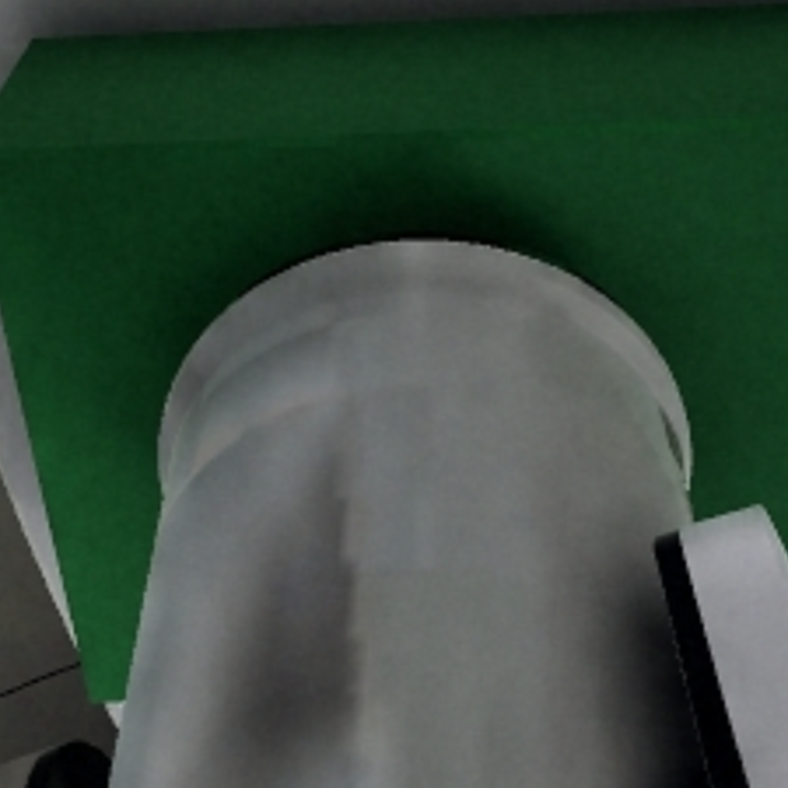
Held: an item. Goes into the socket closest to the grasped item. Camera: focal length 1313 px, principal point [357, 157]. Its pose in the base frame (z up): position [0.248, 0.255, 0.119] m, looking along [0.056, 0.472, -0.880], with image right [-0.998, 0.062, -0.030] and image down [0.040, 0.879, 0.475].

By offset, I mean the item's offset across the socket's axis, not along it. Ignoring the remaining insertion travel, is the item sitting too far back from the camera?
No.

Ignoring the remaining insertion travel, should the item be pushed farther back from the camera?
Yes.

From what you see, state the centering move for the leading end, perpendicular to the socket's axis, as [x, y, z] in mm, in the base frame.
[0.1, 6.2, 0.0]

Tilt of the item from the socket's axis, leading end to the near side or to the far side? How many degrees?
Near side, 1 deg

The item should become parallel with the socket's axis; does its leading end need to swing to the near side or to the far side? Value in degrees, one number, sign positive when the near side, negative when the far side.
-1

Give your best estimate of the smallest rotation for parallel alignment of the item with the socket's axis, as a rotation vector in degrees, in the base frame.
[1, 0, 0]

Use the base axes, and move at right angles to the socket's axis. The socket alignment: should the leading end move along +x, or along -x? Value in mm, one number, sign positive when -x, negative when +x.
-0.1

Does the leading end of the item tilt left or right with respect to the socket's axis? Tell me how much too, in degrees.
0 deg
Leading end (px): [422, 453]
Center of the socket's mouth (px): [422, 443]
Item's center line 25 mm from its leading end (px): [427, 703]
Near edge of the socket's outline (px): [417, 231]
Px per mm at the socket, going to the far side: 8.4
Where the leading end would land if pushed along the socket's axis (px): [421, 390]
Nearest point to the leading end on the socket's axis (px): [423, 507]
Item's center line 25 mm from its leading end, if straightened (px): [427, 700]
